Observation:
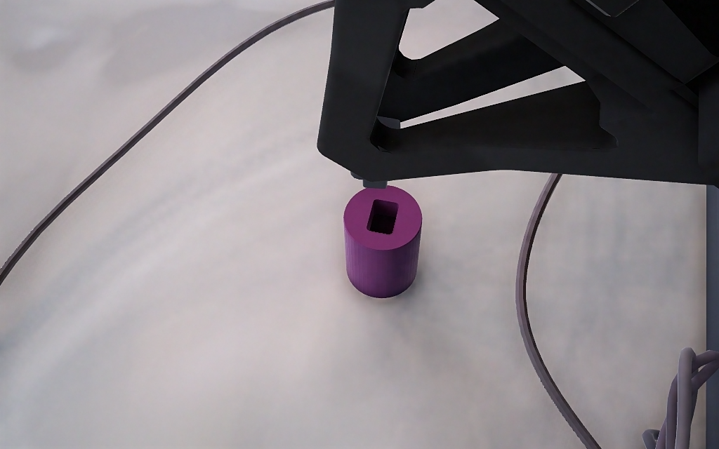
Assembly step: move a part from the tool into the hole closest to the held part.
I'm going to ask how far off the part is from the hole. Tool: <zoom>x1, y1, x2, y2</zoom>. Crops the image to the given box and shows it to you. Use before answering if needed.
<zoom>290, 120, 470, 300</zoom>
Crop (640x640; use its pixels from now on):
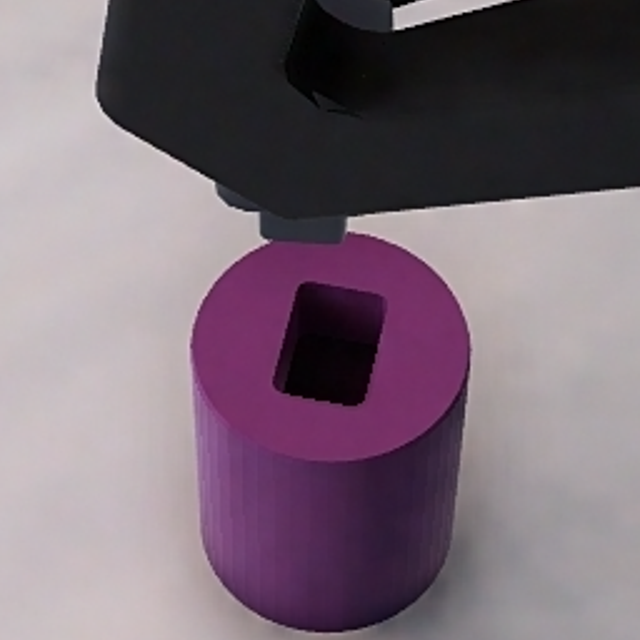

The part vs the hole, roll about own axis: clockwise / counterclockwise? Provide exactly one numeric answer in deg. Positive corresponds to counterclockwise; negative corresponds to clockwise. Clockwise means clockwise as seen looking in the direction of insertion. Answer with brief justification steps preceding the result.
Across its leading end, its midline runs from [264, 185] to [350, 191]
Matched to the hole, that would run from [265, 181] to [349, 195]
So it's rolled about 7° counterclockwise
Answer: 7

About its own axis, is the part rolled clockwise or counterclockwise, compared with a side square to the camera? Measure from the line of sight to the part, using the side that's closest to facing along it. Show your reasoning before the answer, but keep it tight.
Across its leading end, its midline runs from [264, 185] to [350, 191]
Square to the camera, that would run from [263, 188] to [350, 187]
So it's rolled about 5° clockwise
Answer: clockwise

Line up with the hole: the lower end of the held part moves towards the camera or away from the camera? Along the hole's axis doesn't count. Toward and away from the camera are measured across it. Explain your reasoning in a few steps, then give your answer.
Leading end at [307, 188], hole at [330, 342]
Gap along the axis ≈ 24.0 mm
Pushed straight in, it lands at [305, 387]
Its miss has a component of 45.0 px towards the camera
Scale that way ≈ 11.77 px/mm
Offset = 45.0 / 11.77 = 3.8 mm
Answer: away

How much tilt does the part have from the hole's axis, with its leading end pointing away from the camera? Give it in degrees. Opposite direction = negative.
-1

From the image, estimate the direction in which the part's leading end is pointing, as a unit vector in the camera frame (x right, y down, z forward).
[0.02, 0.55, 0.84]

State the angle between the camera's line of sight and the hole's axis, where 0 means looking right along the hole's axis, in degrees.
33

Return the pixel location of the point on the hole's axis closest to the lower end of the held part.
[335, 140]
